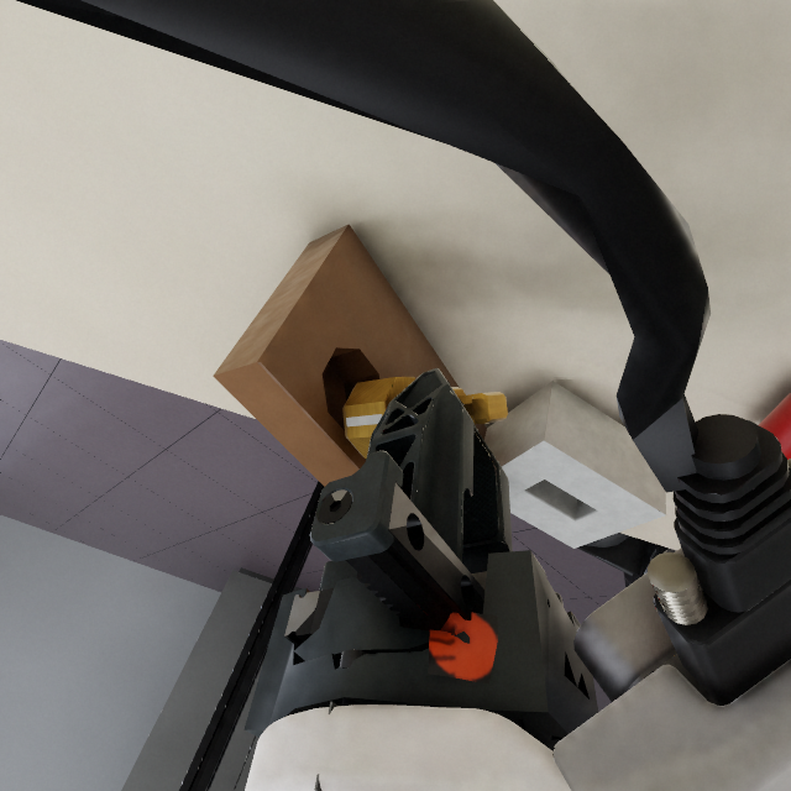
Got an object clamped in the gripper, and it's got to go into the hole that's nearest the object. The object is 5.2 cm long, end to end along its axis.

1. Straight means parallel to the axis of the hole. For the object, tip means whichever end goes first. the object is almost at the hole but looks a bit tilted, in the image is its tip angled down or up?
its tip is angled up.

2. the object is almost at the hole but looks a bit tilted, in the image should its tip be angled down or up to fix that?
its tip should be angled down.

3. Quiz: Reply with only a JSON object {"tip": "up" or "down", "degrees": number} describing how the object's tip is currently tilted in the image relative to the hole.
{"tip": "up", "degrees": 4}

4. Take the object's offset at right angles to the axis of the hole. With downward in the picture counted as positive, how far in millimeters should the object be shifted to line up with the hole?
-11 mm

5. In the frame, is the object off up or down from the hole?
down
